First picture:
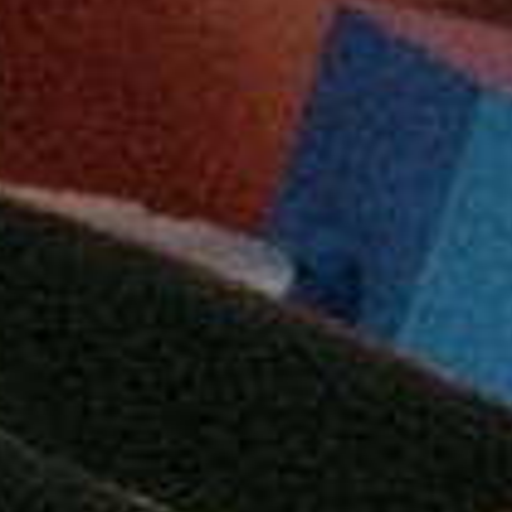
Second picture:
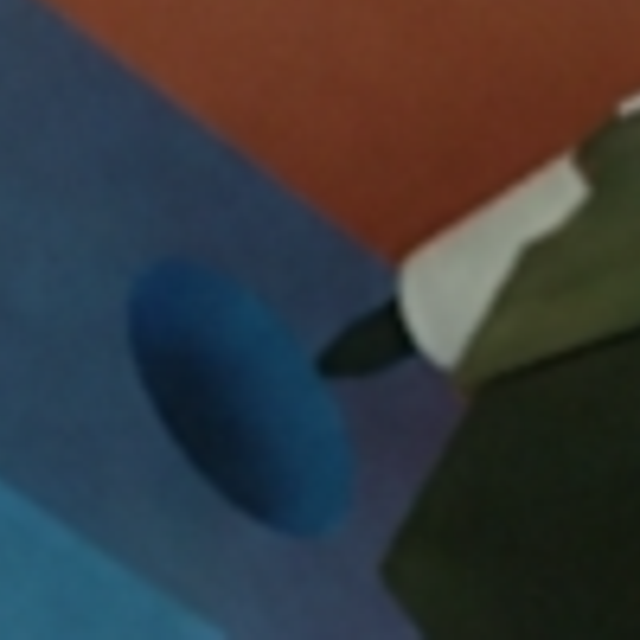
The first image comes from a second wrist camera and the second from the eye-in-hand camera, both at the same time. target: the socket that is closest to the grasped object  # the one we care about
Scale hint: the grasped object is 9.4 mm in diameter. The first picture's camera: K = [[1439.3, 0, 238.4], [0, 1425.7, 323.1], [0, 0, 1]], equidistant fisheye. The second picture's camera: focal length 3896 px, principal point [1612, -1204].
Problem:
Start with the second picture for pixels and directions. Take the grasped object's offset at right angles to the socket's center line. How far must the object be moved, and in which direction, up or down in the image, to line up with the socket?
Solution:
1.1 mm up

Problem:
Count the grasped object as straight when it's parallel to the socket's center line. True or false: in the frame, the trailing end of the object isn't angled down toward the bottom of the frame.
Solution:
False

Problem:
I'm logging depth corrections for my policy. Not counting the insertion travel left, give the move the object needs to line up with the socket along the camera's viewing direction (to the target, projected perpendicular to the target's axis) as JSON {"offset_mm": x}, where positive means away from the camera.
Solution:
{"offset_mm": -1.6}

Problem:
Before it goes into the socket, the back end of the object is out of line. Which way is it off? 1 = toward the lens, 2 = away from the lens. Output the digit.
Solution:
1

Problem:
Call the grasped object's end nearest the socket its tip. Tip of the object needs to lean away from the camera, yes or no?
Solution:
No

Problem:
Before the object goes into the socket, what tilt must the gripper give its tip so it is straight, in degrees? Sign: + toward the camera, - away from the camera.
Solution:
+5°
